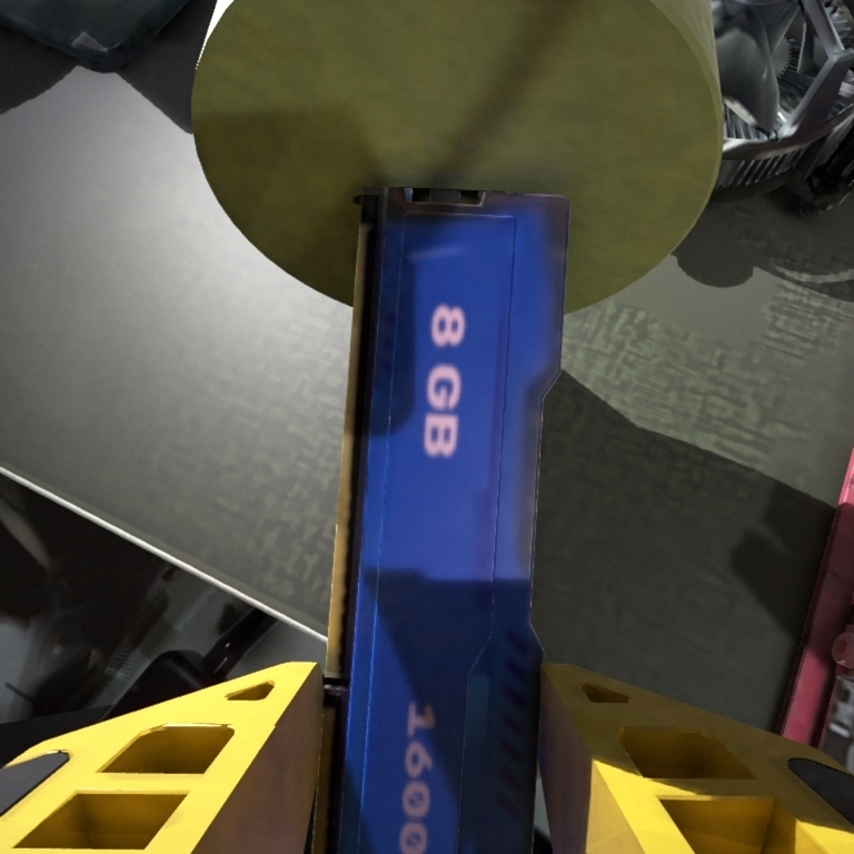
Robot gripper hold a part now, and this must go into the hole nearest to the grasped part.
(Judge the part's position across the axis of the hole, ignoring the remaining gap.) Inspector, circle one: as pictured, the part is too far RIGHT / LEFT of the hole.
Right
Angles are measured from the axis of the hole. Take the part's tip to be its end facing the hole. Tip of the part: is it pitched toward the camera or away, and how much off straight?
Toward, 18°
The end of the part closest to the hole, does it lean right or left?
It leans left.
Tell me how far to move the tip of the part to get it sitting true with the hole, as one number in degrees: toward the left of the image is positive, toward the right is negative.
-2°
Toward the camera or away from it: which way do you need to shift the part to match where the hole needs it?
Away
